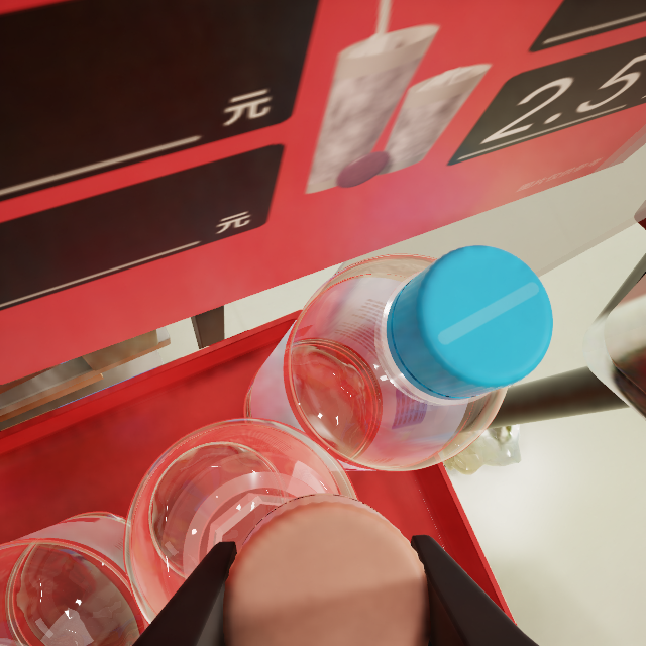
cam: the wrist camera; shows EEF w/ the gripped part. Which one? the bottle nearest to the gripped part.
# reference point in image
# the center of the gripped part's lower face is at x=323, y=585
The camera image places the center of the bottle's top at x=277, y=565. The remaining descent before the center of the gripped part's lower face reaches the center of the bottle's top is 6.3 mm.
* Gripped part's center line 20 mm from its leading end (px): x=328, y=612
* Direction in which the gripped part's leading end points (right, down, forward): [-0.03, 0.20, 0.98]
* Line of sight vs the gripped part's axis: 9.8 deg
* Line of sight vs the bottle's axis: 10.6 deg
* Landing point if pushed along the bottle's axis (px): x=316, y=580
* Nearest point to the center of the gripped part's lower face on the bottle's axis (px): x=282, y=570
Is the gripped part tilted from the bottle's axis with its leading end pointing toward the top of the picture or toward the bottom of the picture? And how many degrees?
Up, 1.1 deg
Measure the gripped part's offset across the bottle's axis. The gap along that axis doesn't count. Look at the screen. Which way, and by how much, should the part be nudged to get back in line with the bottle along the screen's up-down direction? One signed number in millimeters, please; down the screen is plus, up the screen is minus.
-2.6 mm
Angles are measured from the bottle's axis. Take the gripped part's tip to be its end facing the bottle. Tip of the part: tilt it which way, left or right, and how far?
10.0° to the left
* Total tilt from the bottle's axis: 10.0 deg
